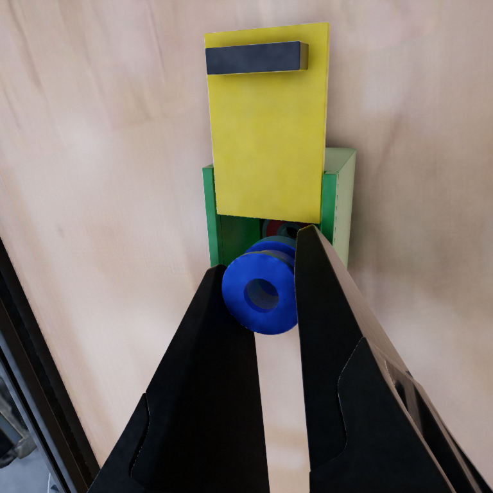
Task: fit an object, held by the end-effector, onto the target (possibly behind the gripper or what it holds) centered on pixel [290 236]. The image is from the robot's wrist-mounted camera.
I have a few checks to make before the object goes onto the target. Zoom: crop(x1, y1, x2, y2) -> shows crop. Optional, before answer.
crop(210, 200, 370, 360)
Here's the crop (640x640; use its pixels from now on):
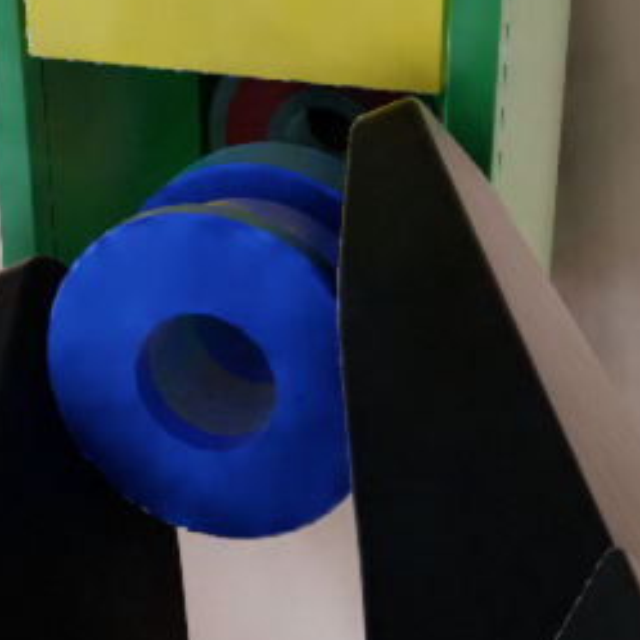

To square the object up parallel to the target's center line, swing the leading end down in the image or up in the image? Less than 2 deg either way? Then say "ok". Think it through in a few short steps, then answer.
Leading end at (283, 290)
10 mm back along its center line: (229, 354)
If it were straight, that would be at (232, 367)
The difference has a component of 12.0 px up in the image
At about 14.79 px/mm, that's 12.0 / 14.79 = 0.8 mm
Its rear end leans asin(0.8 / 10) = 5° that way, so its leading end points down in the image
Answer: up

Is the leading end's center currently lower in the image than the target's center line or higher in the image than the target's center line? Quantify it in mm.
lower, 0.5 mm

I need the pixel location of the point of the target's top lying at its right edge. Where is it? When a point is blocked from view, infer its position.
(444, 162)

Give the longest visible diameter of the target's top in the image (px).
248 px

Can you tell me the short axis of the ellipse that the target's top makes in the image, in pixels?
219 px

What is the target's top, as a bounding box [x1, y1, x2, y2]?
[206, 28, 444, 253]

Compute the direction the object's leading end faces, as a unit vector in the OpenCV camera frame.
[0.39, -0.31, 0.87]

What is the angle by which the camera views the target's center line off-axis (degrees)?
27 deg

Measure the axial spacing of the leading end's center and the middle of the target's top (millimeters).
22.8 mm

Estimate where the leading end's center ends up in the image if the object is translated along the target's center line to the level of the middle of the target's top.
(371, 157)
